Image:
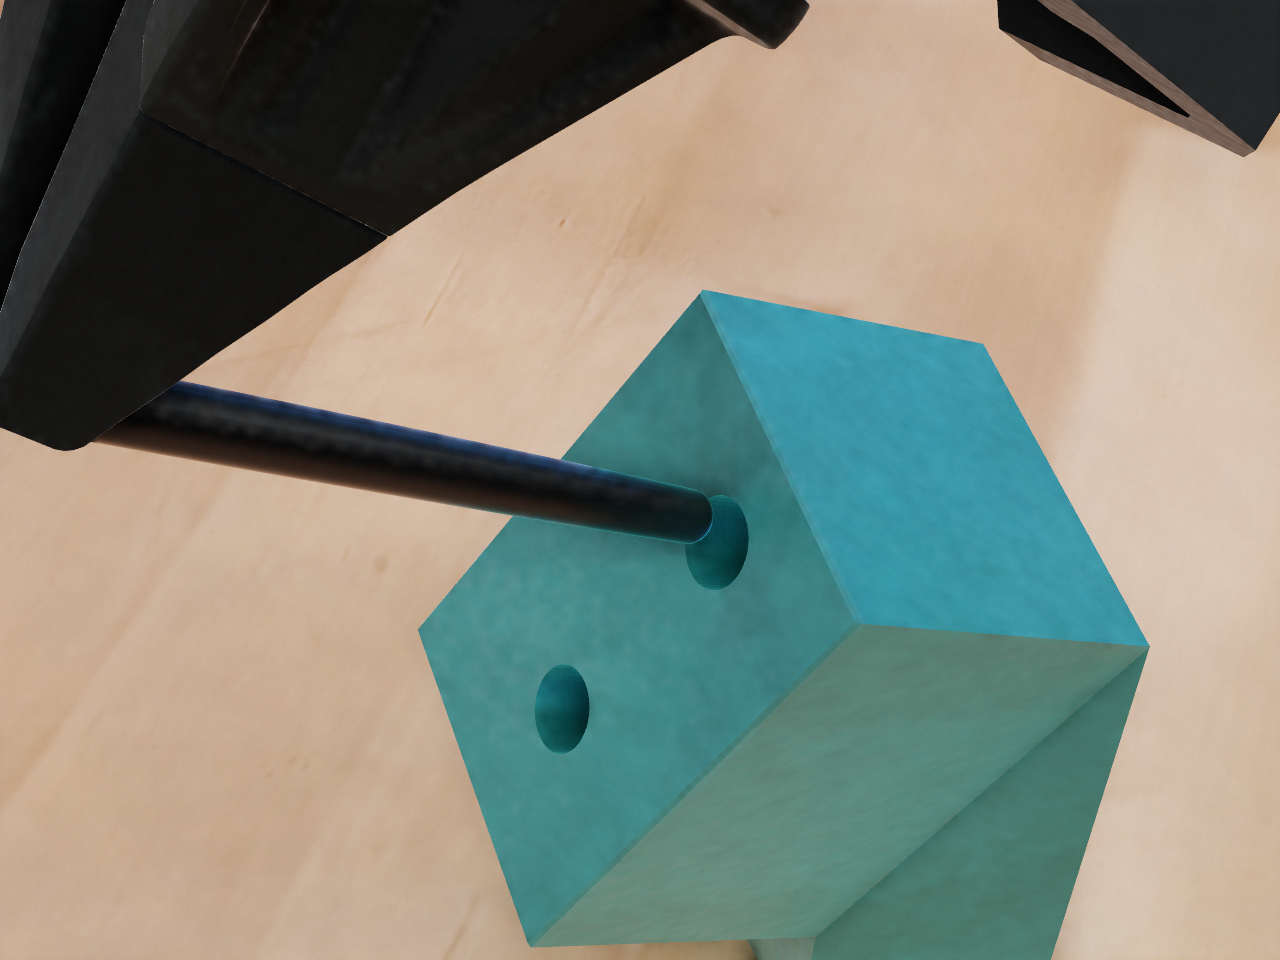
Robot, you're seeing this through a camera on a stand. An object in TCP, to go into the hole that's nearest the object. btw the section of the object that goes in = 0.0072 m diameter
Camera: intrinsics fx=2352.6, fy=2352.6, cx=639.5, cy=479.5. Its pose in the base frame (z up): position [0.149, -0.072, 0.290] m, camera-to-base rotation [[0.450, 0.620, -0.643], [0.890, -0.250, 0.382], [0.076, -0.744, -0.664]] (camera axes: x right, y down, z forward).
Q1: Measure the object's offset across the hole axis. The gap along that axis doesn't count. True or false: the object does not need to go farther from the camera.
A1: True
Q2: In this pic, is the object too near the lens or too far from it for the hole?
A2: Too far
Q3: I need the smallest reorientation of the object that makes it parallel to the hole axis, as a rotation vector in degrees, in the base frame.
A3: [4, 0, 0]
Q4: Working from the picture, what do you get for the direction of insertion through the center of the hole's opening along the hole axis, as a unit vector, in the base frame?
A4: [0.00, 0.90, -0.43]
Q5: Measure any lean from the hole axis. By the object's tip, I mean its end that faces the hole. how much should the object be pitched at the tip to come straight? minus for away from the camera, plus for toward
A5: +2°
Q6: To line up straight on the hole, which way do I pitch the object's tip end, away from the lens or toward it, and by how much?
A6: Toward the lens, 2°
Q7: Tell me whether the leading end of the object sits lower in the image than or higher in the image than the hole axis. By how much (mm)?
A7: 2.6 mm higher
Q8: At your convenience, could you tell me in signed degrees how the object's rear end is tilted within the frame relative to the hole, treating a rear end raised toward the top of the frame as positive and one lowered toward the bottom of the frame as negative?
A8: +3°
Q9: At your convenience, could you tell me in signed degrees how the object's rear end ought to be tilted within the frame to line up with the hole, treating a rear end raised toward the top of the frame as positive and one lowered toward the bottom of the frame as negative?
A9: -3°
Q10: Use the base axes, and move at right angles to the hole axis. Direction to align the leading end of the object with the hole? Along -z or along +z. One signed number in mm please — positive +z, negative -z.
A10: -1.4
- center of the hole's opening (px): (716, 542)
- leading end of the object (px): (700, 518)
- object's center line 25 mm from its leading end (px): (538, 487)
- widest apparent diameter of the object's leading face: 54 px
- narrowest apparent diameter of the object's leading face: 36 px
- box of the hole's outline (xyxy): [685, 495, 748, 590]
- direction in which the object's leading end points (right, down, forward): [0.74, 0.15, 0.65]
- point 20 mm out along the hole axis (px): (583, 528)
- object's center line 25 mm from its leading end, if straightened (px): (531, 499)
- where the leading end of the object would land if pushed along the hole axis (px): (713, 519)
